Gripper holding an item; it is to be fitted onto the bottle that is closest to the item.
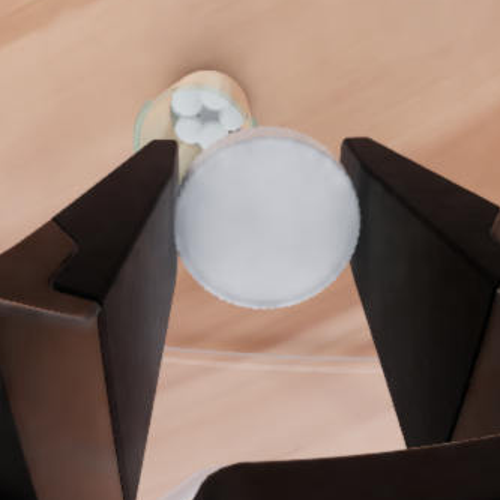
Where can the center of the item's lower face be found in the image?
[265, 211]
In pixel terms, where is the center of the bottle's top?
[194, 145]
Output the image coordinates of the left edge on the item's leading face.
[174, 211]
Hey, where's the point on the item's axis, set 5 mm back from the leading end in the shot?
[267, 223]
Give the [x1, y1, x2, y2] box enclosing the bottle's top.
[133, 85, 255, 204]
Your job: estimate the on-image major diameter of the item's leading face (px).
179 px
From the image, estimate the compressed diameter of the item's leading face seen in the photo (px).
165 px
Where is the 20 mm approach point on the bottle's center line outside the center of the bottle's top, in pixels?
[186, 165]
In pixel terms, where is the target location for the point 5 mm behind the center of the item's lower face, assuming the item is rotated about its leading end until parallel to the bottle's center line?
[266, 220]
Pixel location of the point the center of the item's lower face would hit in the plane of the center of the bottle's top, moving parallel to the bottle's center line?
[258, 174]
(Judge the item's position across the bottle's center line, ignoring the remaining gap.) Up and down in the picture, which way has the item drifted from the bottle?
Down
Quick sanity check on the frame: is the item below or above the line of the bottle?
Below
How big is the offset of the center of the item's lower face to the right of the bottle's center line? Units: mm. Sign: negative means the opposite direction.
12.0
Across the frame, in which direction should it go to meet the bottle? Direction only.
left
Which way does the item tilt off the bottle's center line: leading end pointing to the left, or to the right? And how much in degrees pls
Left, 1°
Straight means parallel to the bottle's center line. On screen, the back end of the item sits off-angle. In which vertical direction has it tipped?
Down
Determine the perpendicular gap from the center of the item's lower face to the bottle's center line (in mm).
13.2 mm
